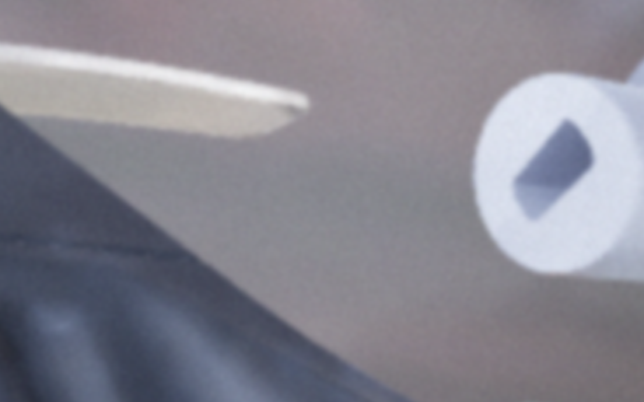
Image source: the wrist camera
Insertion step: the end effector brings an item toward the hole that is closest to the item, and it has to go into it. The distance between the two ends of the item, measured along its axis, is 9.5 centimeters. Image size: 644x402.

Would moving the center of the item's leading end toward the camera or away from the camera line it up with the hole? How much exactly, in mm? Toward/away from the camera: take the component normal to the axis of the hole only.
Toward, 7 mm
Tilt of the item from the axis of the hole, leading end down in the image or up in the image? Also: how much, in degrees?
Up, 1°
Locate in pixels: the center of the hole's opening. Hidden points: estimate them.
(552, 172)
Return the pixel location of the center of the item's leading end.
(291, 116)
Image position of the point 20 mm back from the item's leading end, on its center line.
(90, 94)
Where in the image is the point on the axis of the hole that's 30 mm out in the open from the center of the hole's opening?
(302, 138)
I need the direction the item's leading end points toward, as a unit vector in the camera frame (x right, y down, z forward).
[0.74, 0.18, 0.65]
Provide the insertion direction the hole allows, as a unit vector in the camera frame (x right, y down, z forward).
[0.74, 0.20, 0.64]
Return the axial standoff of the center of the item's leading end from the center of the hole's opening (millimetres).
25 mm
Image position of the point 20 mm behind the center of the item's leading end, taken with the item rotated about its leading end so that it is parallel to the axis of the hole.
(90, 87)
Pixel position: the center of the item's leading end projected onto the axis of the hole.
(354, 145)
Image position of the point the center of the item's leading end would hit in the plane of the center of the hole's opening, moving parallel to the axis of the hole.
(488, 145)
